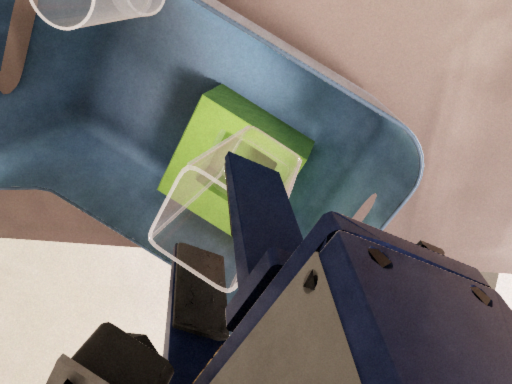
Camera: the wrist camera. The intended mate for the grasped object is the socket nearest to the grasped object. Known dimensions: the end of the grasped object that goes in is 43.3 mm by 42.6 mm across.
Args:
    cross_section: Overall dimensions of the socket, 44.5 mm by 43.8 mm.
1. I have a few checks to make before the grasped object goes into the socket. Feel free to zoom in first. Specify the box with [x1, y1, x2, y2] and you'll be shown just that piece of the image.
[100, 30, 370, 300]
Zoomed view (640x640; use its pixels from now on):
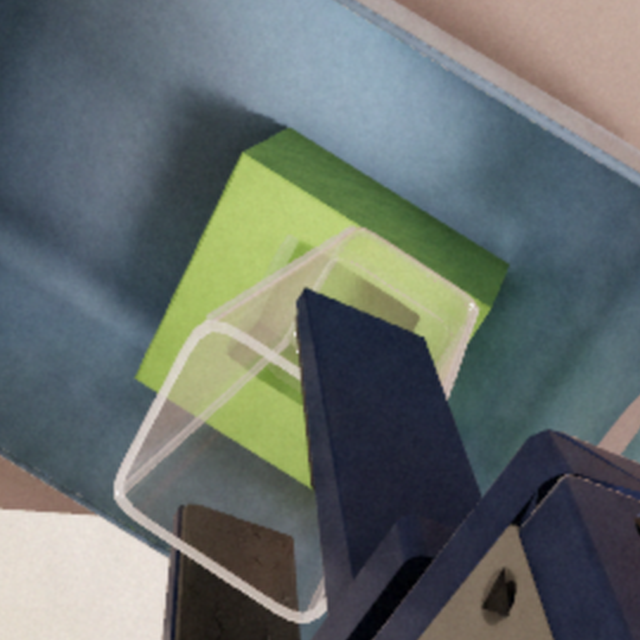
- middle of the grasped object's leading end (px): (381, 322)
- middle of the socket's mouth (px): (319, 336)
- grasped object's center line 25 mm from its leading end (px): (355, 355)
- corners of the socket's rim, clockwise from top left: (287, 230), (423, 316), (348, 435), (221, 355)
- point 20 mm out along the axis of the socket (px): (297, 363)
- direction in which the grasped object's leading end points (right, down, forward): [0.26, -0.38, 0.89]
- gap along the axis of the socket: 0.7 cm
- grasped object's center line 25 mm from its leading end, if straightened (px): (357, 356)
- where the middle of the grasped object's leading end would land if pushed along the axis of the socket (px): (387, 312)

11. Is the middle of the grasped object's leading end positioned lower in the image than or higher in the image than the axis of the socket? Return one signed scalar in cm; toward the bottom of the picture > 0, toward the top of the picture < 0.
-0.9

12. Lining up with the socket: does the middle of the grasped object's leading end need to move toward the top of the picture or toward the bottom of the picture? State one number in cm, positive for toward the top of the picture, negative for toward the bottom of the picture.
-0.9

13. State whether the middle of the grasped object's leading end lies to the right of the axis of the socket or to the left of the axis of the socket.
right

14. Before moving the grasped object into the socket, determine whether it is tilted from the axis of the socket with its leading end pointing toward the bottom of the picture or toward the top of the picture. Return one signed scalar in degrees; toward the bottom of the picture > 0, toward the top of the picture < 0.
1

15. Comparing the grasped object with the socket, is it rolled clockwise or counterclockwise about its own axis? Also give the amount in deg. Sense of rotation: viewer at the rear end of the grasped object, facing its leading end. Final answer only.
1 deg clockwise
